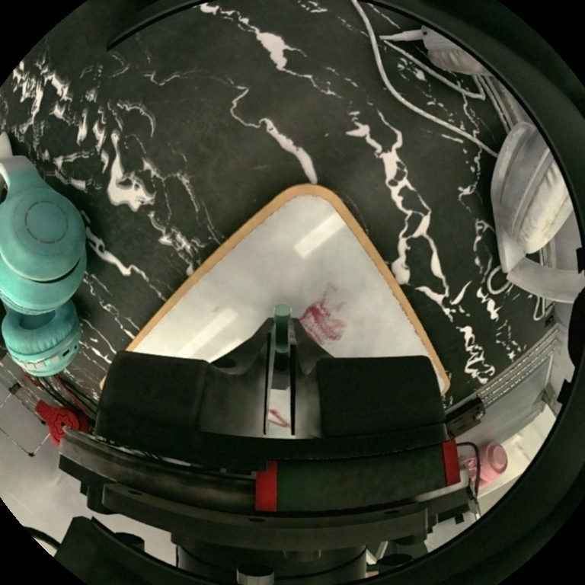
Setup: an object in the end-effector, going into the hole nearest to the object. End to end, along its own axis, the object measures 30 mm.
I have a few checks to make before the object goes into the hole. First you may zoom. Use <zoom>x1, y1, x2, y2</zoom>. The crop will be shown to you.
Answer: <zoom>230, 280, 340, 390</zoom>
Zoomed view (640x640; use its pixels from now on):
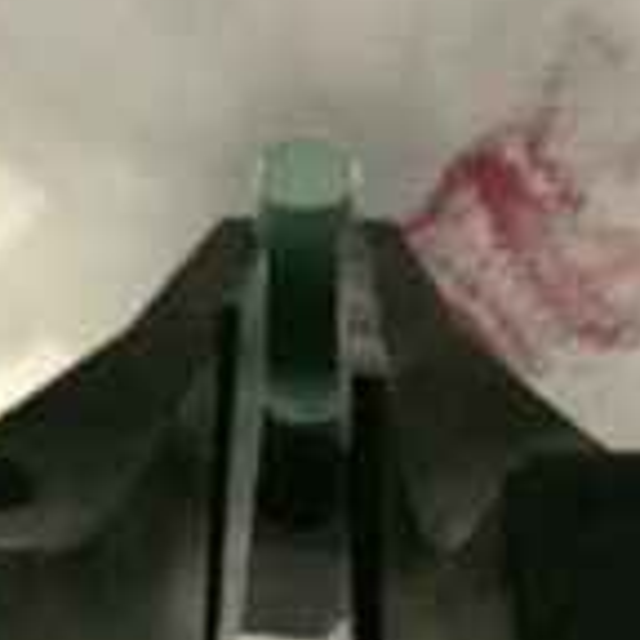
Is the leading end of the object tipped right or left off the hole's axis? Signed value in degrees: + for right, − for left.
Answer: 5
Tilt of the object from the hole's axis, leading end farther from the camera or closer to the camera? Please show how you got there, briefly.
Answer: Leading end at [307, 386]
30 mm back along its center line: [306, 167]
If it were straight, that would be at [327, 215]
The difference has a component of 50.3 px farther from the camera
At about 7.8 px/mm, that's 50.3 / 7.8 = 6.4 mm
Its back end leans asin(6.4 / 30) = 12° that way, so its leading end points closer to the camera
Answer: closer
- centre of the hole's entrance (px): [298, 477]
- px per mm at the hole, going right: 8.1
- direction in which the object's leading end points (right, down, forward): [-0.02, 0.85, 0.52]
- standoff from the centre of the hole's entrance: 20.9 mm
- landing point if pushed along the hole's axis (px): [296, 477]
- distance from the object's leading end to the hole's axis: 0.4 mm
